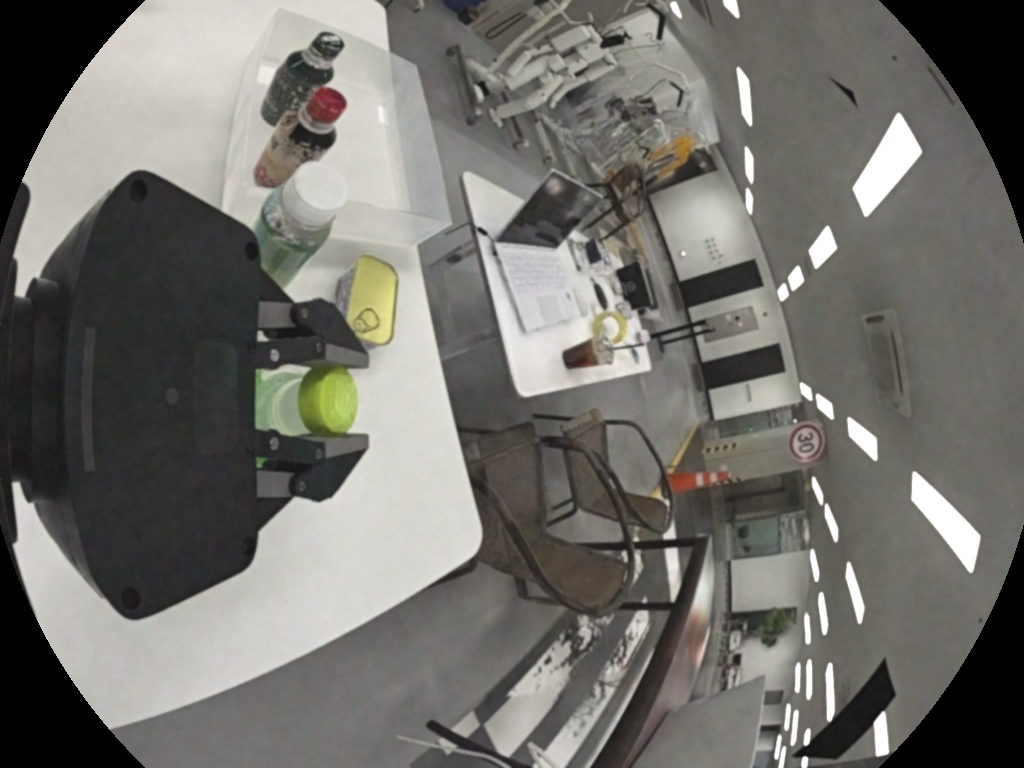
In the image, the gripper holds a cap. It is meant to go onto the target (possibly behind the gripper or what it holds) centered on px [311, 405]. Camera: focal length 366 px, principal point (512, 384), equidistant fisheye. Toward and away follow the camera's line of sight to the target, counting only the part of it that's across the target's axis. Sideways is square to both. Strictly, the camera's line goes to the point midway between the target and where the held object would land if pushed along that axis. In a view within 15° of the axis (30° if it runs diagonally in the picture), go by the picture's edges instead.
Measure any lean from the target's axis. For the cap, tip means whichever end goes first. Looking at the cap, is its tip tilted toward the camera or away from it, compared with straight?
toward
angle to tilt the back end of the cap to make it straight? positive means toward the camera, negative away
+23°
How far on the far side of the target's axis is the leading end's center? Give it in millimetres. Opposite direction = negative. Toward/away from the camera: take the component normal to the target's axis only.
-0.2
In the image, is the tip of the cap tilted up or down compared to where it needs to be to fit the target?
up
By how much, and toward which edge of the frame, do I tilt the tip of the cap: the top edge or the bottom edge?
18° toward the bottom edge
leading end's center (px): (320, 400)
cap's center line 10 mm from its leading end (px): (338, 400)
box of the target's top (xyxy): [285, 378, 335, 433]
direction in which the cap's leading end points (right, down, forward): [-0.99, 0.03, 0.15]
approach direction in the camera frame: [-0.79, 0.21, 0.57]
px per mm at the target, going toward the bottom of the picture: 2.2
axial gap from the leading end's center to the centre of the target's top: 11.8 mm
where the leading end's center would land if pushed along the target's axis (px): (310, 405)
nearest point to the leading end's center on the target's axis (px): (321, 401)
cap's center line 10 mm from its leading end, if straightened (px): (329, 396)
